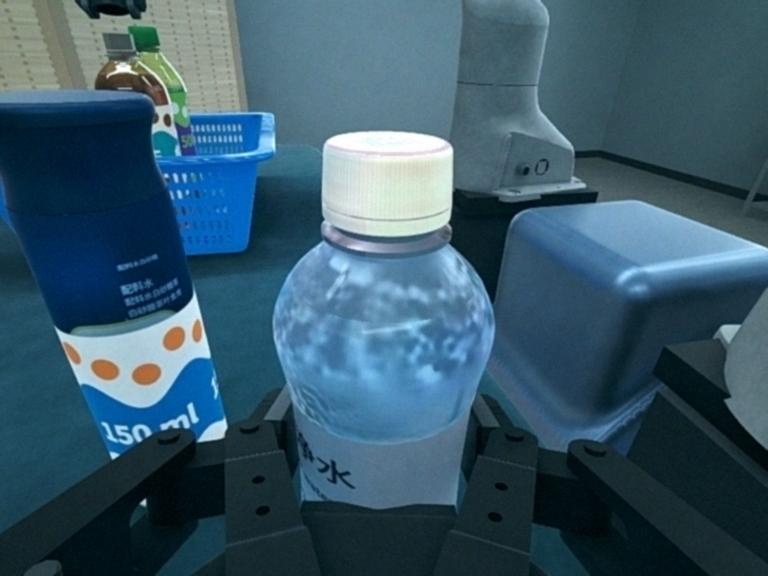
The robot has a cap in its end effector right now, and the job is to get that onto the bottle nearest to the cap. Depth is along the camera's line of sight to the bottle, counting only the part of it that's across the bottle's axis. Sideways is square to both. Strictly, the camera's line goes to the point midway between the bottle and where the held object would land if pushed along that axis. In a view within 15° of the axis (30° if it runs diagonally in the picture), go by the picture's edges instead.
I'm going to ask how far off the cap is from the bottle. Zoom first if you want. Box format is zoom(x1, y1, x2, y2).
zoom(70, 0, 170, 100)
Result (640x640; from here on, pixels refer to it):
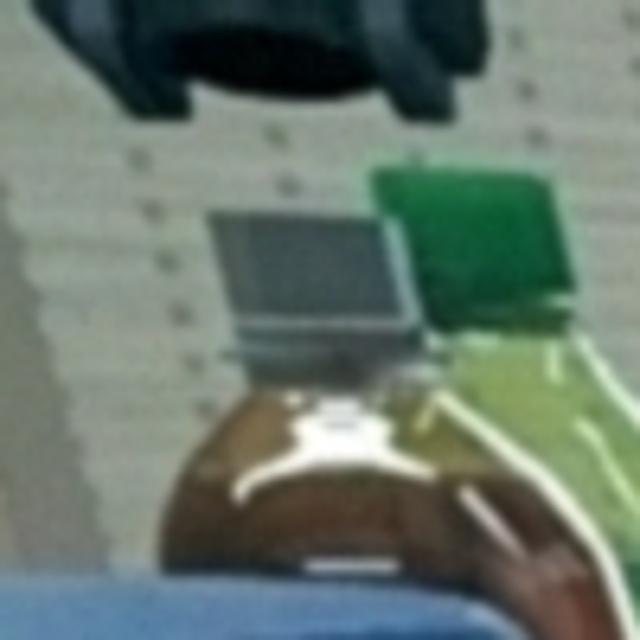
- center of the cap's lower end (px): [269, 63]
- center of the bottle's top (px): [302, 216]
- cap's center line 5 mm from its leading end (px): [261, 24]
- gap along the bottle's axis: 18.8 mm
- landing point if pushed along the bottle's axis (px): [307, 217]
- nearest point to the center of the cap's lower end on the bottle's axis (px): [263, 60]

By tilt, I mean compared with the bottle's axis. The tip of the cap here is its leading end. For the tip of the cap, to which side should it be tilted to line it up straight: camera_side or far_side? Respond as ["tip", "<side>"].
["tip", "far_side"]

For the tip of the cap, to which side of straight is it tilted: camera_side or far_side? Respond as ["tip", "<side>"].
["tip", "camera_side"]
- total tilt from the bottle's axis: 15.5 deg
